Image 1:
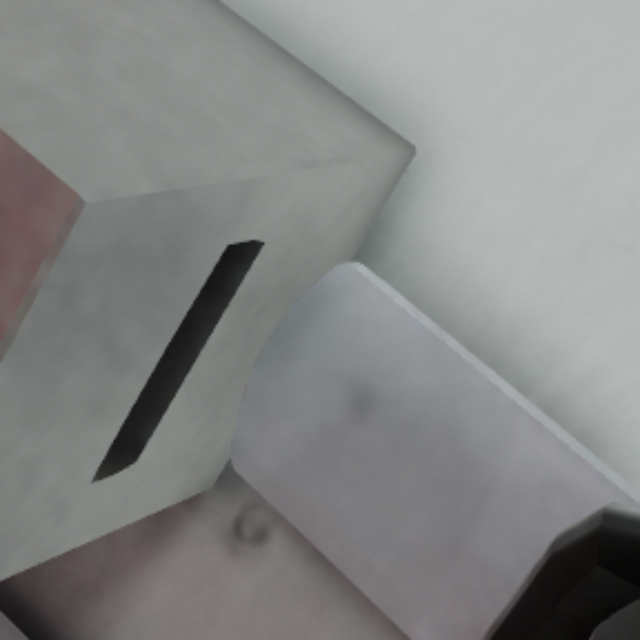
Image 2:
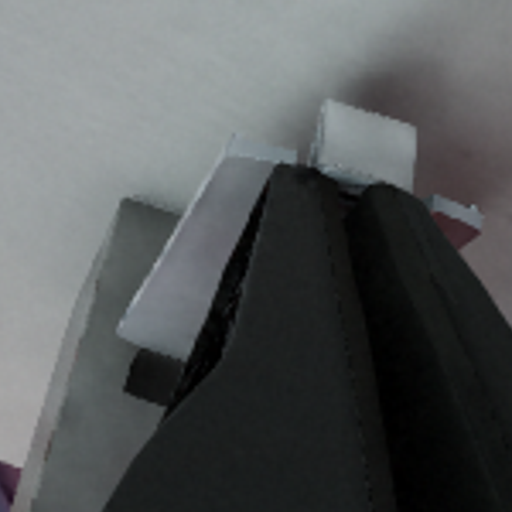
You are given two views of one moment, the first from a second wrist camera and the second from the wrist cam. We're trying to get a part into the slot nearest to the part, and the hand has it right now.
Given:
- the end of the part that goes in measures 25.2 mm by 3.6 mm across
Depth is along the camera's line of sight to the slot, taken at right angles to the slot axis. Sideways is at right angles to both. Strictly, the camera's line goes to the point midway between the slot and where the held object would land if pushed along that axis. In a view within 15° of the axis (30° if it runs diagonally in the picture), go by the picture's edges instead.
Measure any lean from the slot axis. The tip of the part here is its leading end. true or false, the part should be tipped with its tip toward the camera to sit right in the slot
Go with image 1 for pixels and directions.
true
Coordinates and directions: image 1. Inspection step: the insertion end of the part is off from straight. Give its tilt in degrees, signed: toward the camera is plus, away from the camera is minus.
-4°
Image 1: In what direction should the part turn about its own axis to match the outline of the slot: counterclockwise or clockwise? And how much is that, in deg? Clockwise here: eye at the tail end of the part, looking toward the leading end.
3° clockwise
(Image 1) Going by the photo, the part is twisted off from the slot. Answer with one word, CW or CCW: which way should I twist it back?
CW
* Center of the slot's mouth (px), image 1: (176, 362)
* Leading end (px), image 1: (270, 345)
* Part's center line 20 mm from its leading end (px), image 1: (424, 480)
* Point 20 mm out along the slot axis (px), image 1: (329, 495)
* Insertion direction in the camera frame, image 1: [-0.72, -0.58, 0.39]
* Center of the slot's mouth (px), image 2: (220, 399)
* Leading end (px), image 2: (196, 356)
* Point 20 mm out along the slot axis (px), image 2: (265, 357)
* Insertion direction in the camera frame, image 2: [-0.26, 0.37, 0.89]
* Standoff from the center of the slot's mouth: 0.0064 m
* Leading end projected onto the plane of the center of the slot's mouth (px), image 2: (184, 370)
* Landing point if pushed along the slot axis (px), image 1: (222, 305)
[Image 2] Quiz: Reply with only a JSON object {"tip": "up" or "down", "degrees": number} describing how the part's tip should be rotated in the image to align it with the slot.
{"tip": "down", "degrees": 4}
